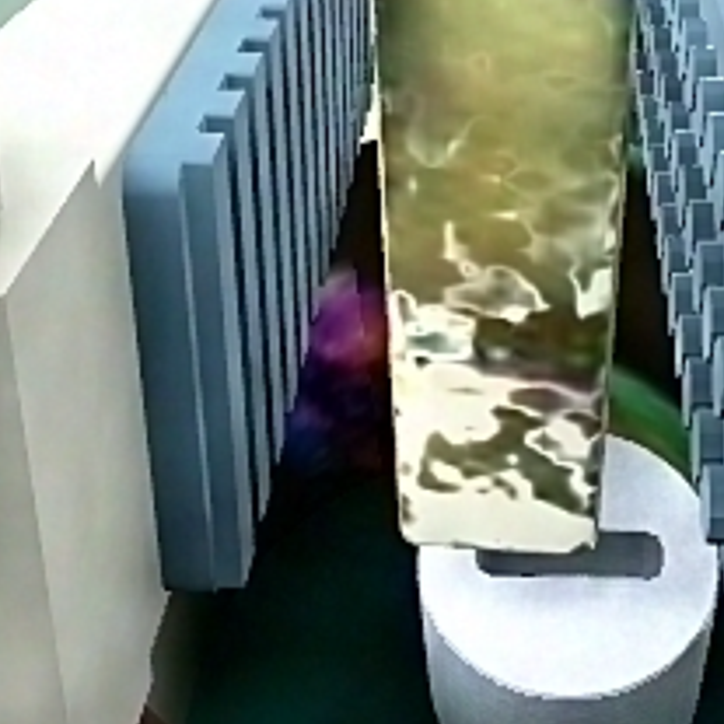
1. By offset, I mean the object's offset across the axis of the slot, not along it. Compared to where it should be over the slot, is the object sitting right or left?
left
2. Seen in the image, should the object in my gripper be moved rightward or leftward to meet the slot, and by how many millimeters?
Rightward, 7 mm
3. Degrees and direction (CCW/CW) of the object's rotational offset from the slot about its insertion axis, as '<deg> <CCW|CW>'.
1.9 CW
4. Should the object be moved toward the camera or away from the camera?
away from the camera
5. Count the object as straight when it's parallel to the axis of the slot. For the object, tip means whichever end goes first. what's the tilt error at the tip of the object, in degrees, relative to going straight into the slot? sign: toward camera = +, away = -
+8.0°
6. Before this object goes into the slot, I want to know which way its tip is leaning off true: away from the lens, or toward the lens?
Toward the lens
